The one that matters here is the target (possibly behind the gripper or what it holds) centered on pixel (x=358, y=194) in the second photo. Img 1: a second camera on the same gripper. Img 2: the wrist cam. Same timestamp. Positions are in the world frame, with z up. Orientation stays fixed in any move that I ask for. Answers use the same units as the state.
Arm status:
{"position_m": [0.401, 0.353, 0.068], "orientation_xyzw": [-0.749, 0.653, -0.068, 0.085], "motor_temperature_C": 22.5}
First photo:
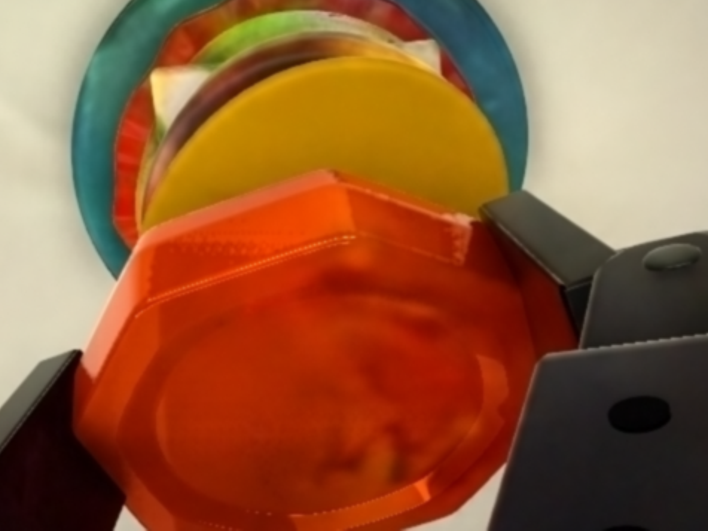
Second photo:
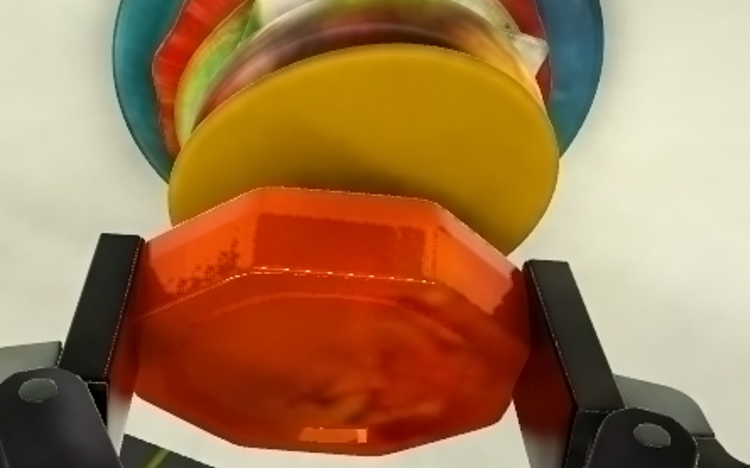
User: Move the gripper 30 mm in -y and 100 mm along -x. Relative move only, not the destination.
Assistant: [-0.100, -0.030, 0.000]

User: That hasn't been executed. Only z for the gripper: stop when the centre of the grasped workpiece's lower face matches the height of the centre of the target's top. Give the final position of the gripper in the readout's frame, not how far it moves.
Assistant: [0.401, 0.353, 0.047]
